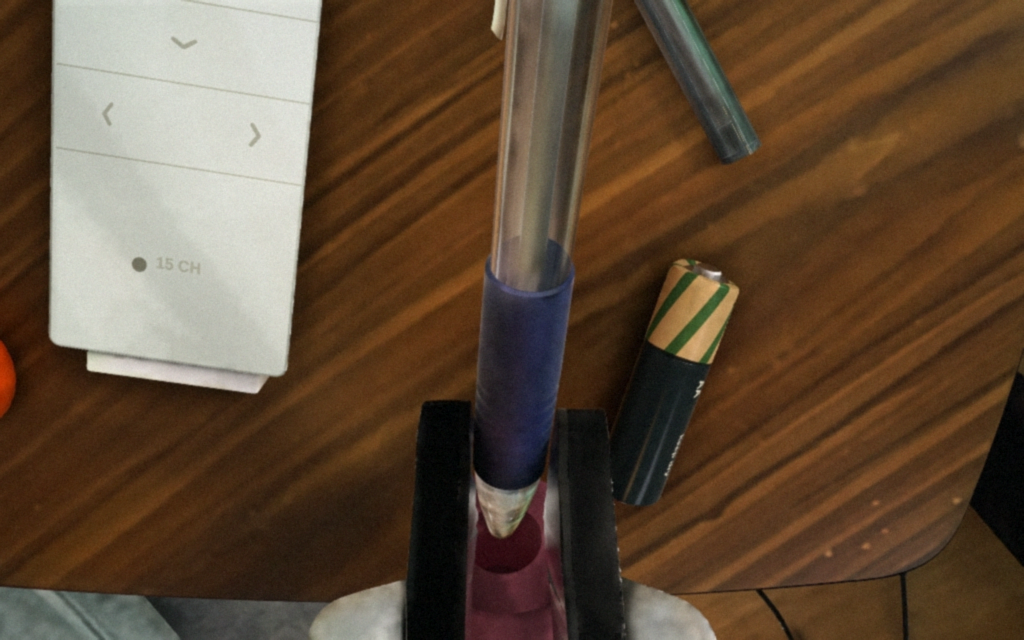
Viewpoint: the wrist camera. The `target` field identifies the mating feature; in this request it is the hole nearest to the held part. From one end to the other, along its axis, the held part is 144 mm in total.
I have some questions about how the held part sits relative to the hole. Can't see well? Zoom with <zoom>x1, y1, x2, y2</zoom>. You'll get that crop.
<zoom>370, 360, 640, 630</zoom>
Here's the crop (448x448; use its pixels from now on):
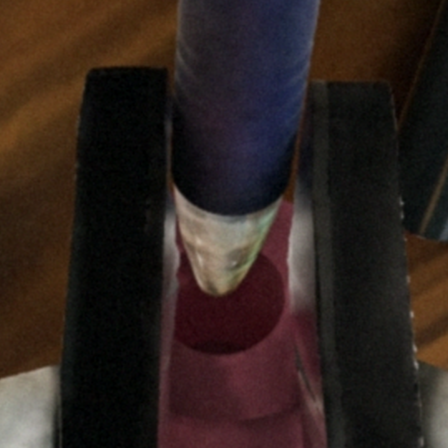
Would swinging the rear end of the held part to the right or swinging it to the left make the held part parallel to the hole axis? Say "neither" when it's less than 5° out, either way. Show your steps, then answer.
Leading end at (218, 280)
30 mm back along its center line: (239, 84)
If it were straight, that would be at (229, 62)
The difference has a component of 10.8 px to the right
At about 12.01 px/mm, that's 10.8 / 12.01 = 0.9 mm
Its rear end leans asin(0.9 / 30) = 2° that way, so its leading end points to the left
Final answer: neither
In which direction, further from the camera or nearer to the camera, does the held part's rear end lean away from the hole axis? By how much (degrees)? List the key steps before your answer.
Leading end at (218, 280)
30 mm back along its center line: (239, 84)
If it were straight, that would be at (229, 62)
The difference has a component of 20.9 px nearer to the camera
At about 8.69 px/mm, that's 20.9 / 8.69 = 2.4 mm
Its rear end leans asin(2.4 / 30) = 5° that way, so its leading end points further from the camera
Final answer: 5° nearer
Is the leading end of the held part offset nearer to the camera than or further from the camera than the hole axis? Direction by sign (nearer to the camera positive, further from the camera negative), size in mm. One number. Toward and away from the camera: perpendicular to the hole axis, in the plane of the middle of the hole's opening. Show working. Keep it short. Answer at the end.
Leading end at (218, 280), hole at (221, 295)
Gap along the axis ≈ 0.2 mm
Pushed straight in, it lands at (218, 281)
Its miss has a component of 14.0 px further from the camera
Scale that way ≈ 8.61 px/mm
Offset = 14.0 / 8.61 = 1.6 mm
Final answer: -1.6
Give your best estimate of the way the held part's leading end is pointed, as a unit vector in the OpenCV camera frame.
[-0.07, 0.70, 0.72]
